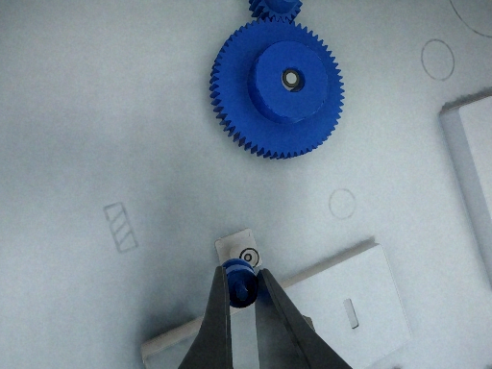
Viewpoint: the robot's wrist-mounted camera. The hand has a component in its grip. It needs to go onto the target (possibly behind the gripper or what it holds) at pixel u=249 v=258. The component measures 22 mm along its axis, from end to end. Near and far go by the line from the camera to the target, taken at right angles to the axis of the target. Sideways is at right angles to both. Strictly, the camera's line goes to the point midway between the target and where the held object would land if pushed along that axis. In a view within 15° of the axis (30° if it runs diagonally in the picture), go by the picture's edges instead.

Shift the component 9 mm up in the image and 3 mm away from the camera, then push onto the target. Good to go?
No. Tilt the component's back end 8° up in the image and 7° away from the camera, pivoting on its leading end. Then make that move, and slide it straight on.
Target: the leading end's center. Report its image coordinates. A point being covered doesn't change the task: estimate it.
[235, 277]
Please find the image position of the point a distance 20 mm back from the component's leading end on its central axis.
[242, 293]
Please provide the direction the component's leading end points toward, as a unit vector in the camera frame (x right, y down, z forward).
[-0.13, 0.00, 0.99]
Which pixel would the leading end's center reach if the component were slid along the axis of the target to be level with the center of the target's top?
[233, 275]
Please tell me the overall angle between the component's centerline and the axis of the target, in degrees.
10°
